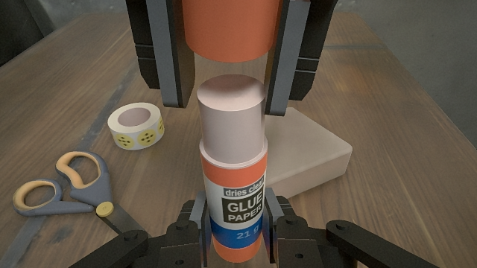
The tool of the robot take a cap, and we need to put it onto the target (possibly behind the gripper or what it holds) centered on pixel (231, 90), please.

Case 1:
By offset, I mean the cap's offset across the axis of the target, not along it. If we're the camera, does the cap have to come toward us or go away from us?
toward us
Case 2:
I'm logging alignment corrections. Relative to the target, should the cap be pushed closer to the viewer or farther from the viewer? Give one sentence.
It should be pushed closer to the viewer.
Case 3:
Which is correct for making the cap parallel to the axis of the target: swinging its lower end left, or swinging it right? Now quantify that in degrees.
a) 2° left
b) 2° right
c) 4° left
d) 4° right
d
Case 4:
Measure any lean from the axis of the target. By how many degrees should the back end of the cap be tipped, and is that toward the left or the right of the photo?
4°, toward the left.
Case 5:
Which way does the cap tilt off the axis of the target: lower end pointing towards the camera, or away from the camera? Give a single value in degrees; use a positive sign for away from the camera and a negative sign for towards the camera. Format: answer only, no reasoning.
9
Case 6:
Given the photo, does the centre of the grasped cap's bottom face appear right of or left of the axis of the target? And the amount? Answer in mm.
0.1 mm left
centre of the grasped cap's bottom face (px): (229, 37)
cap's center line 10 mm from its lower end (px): (230, 5)
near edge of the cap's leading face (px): (229, 62)
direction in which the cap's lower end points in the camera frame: [-0.05, 0.65, 0.75]
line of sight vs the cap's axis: 60°
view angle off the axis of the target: 59°
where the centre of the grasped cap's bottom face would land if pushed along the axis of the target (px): (231, 85)
